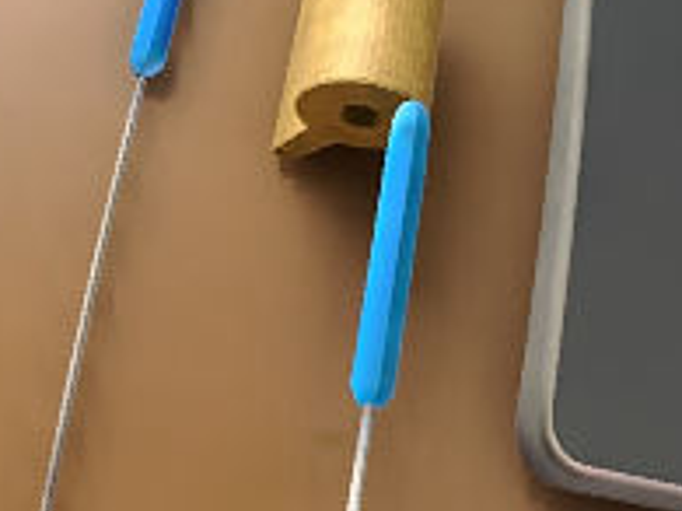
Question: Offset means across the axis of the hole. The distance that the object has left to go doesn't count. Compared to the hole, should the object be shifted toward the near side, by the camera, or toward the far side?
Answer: Toward the far side, 8.4 mm.

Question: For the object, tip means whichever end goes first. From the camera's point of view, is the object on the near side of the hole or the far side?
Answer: The near side.

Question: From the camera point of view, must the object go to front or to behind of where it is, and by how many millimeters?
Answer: To behind, 8.4 mm

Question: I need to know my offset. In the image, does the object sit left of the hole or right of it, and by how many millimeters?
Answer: Right of it, 7.6 mm

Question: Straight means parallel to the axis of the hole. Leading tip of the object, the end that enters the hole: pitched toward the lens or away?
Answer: Away
